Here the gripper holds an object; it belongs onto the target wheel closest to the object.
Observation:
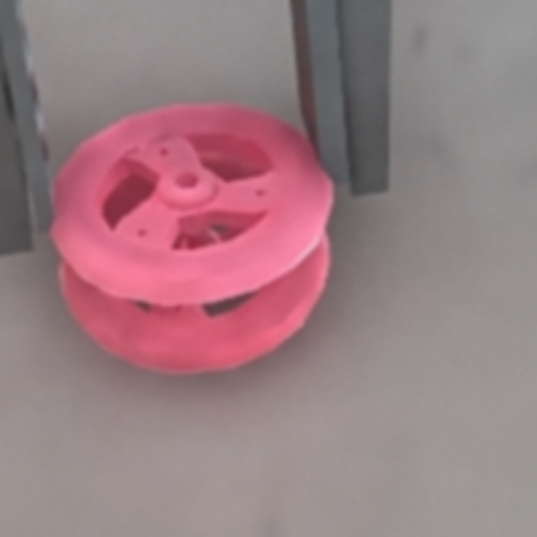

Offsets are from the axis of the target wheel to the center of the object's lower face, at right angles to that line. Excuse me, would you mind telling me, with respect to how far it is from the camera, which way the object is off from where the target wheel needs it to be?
Too near the camera
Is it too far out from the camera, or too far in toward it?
Too far in toward the camera, 5.1 mm.
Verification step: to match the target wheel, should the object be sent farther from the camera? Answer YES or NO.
YES
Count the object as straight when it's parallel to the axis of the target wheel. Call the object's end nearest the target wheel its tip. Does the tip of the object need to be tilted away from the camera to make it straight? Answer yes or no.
yes
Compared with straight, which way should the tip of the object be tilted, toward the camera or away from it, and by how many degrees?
Away from the camera, 9.4°
